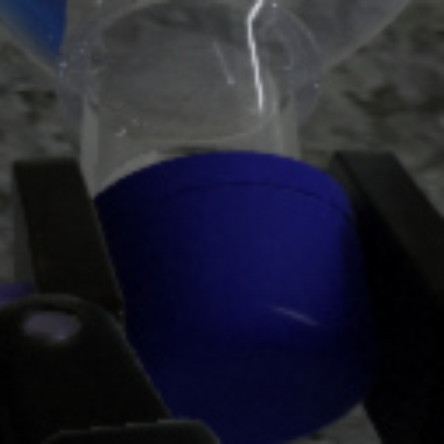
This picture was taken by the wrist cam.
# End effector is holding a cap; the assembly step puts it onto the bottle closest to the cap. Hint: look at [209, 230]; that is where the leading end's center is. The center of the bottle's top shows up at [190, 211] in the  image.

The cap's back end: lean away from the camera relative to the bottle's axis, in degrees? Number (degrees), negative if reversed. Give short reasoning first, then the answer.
If it were straight, the cap would be seen about 50° from end-on
It's seen about 58° from end-on
Its back end leans 58 - 50 = 8° further from the camera, so its leading end points nearer to the camera
Answer: 8

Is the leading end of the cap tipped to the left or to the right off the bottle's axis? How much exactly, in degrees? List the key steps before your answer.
Leading end at [209, 230]
10 mm back along its center line: [223, 313]
If it were straight, that would be at [213, 306]
The difference has a component of 10.1 px to the right
At about 9.91 px/mm, that's 10.1 / 9.91 = 1.0 mm
Its back end leans asin(1.0 / 10) = 6° that way, so its leading end points to the left
Answer: Left, 6°

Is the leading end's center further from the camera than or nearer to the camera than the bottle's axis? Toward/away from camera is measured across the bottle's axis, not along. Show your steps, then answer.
Leading end at [209, 230], bottle at [190, 211]
Gap along the axis ≈ 7.2 mm
Pushed straight on, it lands at [207, 179]
Its miss has a component of 31.3 px nearer to the camera
Scale that way ≈ 5.89 px/mm
Offset = 31.3 / 5.89 = 5.3 mm
Answer: Nearer

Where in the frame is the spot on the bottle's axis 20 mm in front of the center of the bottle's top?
[195, 360]

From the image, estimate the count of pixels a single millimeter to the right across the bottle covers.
9.0

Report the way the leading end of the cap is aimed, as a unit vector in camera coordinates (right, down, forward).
[-0.03, -0.77, 0.64]

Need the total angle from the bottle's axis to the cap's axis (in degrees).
9°
